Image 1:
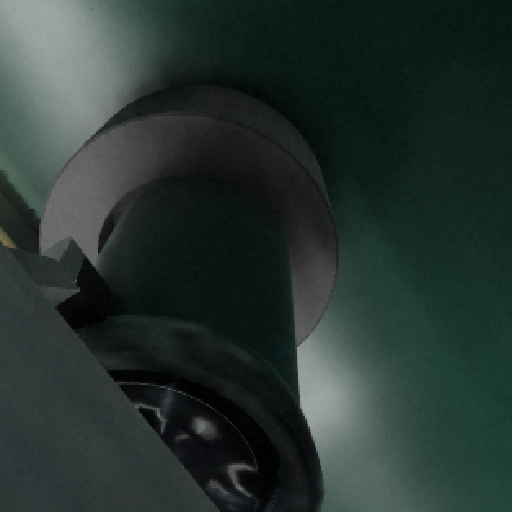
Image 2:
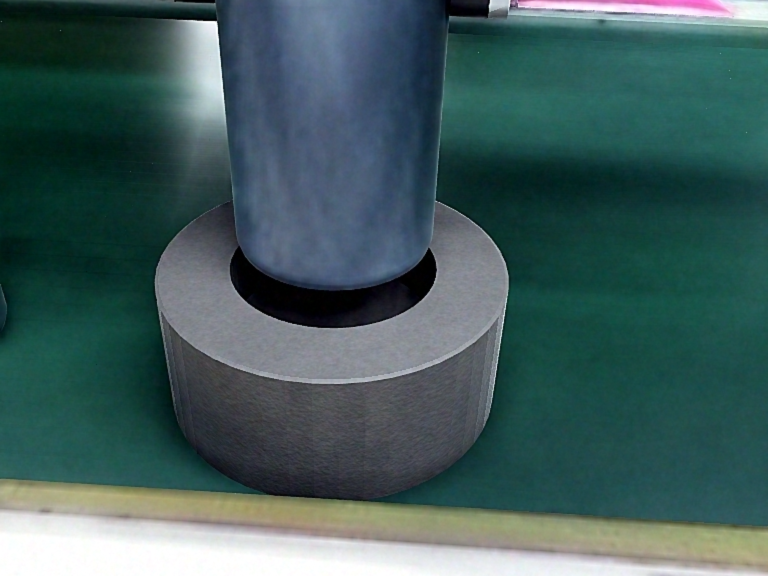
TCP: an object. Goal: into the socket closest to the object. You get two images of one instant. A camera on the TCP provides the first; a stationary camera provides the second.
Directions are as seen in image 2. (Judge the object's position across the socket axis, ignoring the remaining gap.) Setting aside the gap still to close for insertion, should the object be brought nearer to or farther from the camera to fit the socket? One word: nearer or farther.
nearer
